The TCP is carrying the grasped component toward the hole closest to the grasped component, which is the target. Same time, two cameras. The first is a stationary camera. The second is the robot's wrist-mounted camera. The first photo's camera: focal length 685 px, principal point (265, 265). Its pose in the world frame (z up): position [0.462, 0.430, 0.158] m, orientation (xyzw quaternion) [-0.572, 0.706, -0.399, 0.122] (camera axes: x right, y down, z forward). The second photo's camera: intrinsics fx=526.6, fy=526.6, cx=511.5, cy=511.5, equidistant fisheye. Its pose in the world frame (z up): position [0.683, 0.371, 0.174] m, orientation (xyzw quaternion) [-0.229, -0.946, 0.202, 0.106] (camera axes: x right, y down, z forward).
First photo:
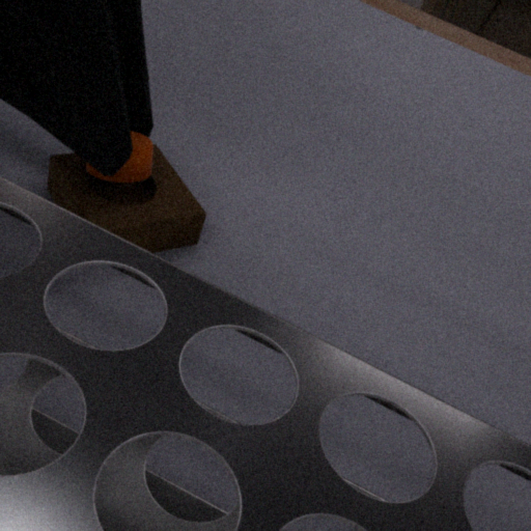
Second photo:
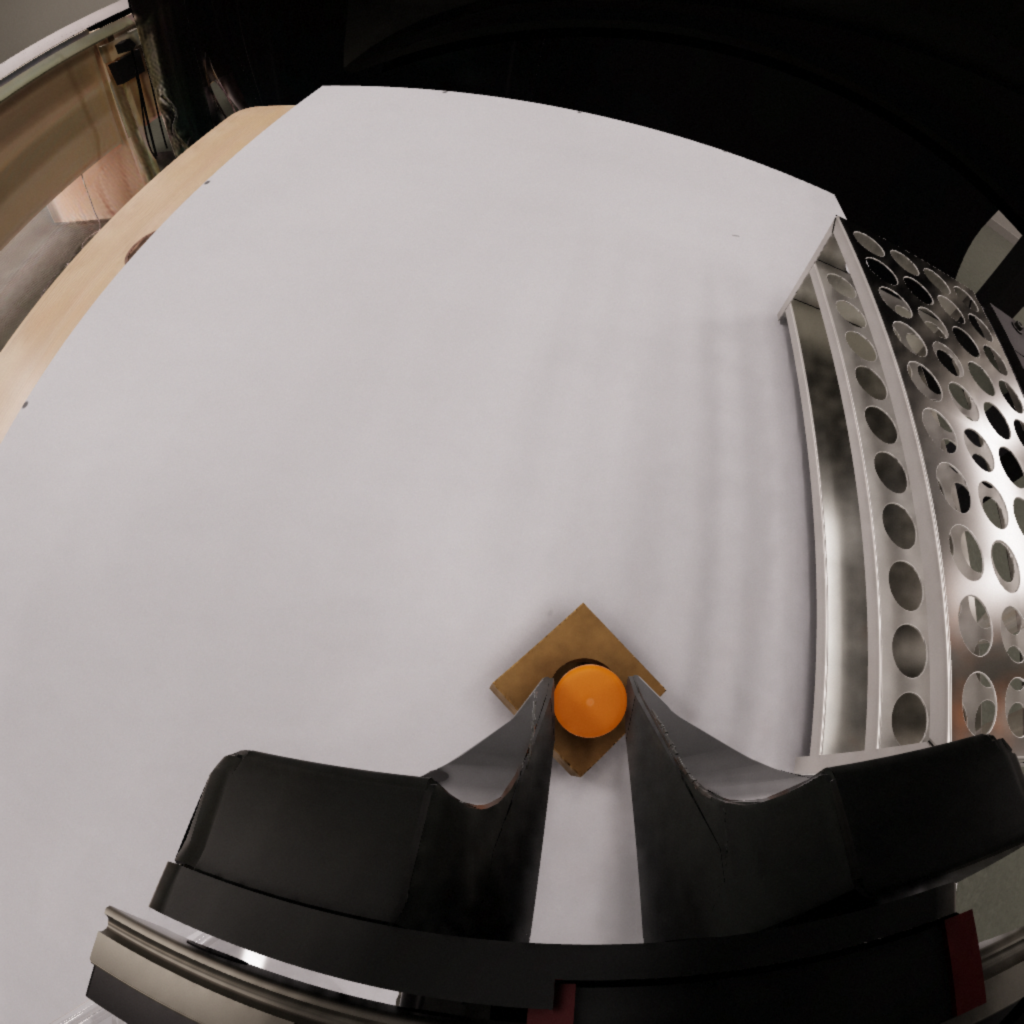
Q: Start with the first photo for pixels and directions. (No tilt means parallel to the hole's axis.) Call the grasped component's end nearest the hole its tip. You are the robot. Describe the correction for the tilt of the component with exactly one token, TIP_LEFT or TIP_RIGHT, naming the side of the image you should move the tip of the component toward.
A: TIP_LEFT

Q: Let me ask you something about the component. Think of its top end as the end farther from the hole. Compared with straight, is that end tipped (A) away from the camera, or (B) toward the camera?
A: A

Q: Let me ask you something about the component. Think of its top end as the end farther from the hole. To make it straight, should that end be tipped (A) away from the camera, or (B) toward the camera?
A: B
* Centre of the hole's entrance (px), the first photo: (122, 182)
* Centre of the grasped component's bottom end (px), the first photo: (119, 170)
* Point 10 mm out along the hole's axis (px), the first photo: (127, 158)
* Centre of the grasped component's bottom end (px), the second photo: (589, 699)
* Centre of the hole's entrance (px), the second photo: (585, 694)
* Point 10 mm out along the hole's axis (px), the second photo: (593, 691)
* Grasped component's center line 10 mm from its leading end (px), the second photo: (590, 701)
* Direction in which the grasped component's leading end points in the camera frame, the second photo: [0.13, 0.27, 0.95]
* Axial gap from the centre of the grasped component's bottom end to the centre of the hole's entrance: 4.5 mm
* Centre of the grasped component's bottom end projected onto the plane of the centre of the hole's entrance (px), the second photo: (585, 700)
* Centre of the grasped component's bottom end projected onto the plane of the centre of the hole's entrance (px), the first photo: (117, 181)
